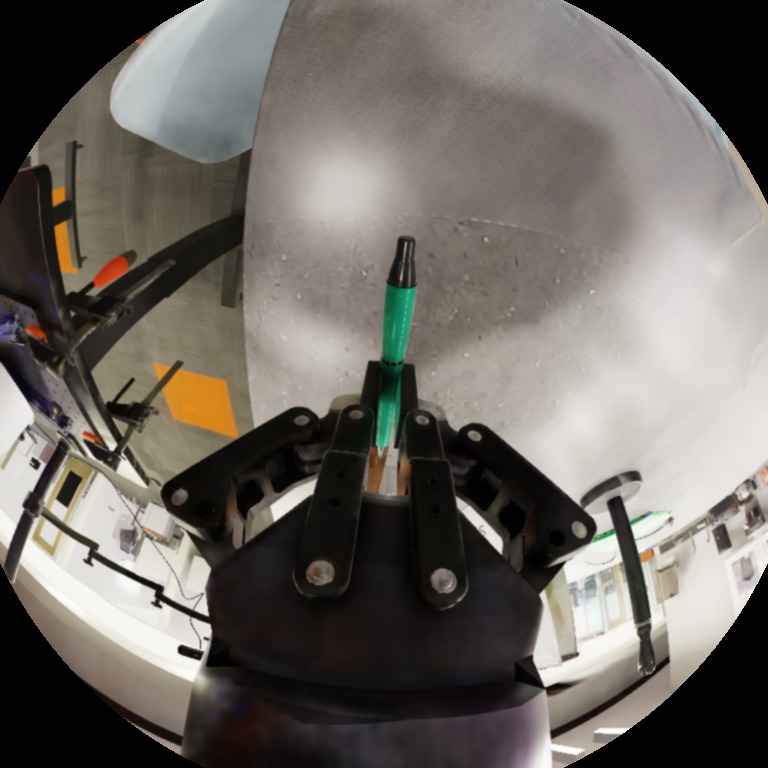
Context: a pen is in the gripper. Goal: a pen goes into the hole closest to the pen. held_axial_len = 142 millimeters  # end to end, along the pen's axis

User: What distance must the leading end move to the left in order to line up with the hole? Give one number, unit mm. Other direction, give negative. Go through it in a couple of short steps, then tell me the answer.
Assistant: Leading end at (379, 458), hole at (369, 461)
Gap along the axis ≈ 0.3 mm
Pushed straight in, it lands at (379, 459)
Its miss has a component of 9.7 px to the right
Scale that way ≈ 1.5 px/mm
Offset = 9.7 / 1.5 = 6.5 mm
Final answer: 6.5
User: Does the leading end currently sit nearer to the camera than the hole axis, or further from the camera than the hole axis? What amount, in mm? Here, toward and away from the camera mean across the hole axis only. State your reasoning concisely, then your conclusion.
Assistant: Leading end at (379, 458), hole at (369, 461)
Gap along the axis ≈ 0.3 mm
Pushed straight in, it lands at (379, 459)
Its miss has a component of 3.7 px further from the camera
Scale that way ≈ 1.25 px/mm
Offset = 3.7 / 1.25 = 3.0 mm
Final answer: 3.0 mm further
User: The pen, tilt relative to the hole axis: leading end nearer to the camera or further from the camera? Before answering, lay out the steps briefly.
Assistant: Leading end at (379, 458)
50 mm back along its center line: (385, 411)
If it were straight, that would be at (388, 409)
The difference has a component of 2.3 px nearer to the camera
At about 1.37 px/mm, that's 2.3 / 1.37 = 1.7 mm
Its tail end leans asin(1.7 / 50) = 2° that way, so its leading end points further from the camera
Final answer: further
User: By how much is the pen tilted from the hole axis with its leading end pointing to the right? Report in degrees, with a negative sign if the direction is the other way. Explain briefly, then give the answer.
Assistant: Leading end at (379, 458)
50 mm back along its center line: (385, 411)
If it were straight, that would be at (388, 409)
The difference has a component of 2.8 px to the left
At about 1.86 px/mm, that's 2.8 / 1.86 = 1.5 mm
Its tail end leans asin(1.5 / 50) = 2° that way, so its leading end points to the right
Final answer: 2
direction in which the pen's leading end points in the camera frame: [-0.08, 0.71, 0.70]
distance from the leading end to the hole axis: 7.1 mm
